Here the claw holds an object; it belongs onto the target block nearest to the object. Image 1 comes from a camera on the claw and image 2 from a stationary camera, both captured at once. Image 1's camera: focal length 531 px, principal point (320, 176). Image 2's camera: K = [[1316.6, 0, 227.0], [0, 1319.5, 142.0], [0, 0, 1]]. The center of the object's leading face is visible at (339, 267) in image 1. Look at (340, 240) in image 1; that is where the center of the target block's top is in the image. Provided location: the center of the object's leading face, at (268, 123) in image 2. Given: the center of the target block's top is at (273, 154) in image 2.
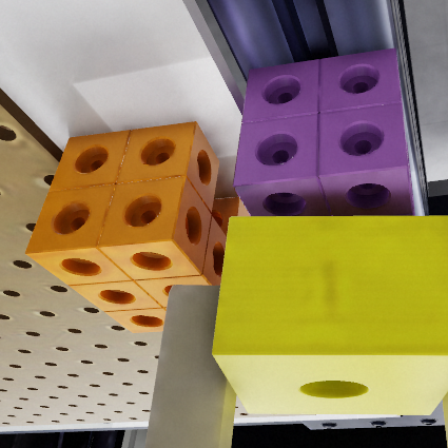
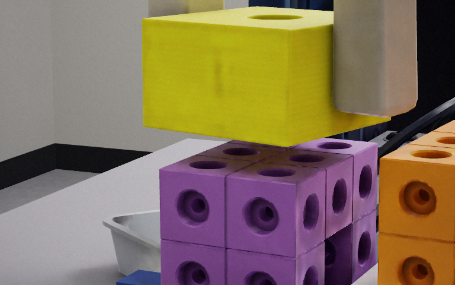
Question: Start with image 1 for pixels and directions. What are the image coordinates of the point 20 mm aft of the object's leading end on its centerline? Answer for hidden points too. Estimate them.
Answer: (340, 345)

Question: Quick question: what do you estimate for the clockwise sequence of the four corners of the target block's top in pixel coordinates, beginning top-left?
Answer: (230, 186), (409, 166), (423, 281), (292, 291)

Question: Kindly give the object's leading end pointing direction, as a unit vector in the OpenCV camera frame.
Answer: [0.01, -0.82, 0.58]

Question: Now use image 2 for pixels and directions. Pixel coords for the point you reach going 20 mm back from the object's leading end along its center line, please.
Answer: (269, 52)

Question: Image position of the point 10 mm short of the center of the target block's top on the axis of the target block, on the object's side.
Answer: (273, 120)

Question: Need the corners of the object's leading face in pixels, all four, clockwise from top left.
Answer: (141, 127), (254, 103), (392, 120), (286, 147)

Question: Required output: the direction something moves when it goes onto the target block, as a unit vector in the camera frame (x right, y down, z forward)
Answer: [0.01, 0.98, 0.20]

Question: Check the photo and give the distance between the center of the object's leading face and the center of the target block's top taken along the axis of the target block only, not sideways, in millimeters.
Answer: 9.3

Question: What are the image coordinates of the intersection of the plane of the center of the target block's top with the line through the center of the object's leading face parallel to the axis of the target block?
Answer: (268, 156)

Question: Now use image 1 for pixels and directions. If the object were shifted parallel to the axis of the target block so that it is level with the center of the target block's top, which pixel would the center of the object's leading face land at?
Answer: (339, 236)

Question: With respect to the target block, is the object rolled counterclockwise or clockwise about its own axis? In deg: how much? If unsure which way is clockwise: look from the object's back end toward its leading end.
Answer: 11 deg clockwise

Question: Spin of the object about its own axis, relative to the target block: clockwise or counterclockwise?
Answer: clockwise

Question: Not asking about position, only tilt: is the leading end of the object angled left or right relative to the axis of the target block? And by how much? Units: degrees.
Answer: 0 deg

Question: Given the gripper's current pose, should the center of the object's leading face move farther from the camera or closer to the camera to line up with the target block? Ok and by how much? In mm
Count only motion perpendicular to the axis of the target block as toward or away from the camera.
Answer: 2.3 mm farther

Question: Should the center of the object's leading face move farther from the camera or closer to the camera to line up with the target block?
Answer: farther
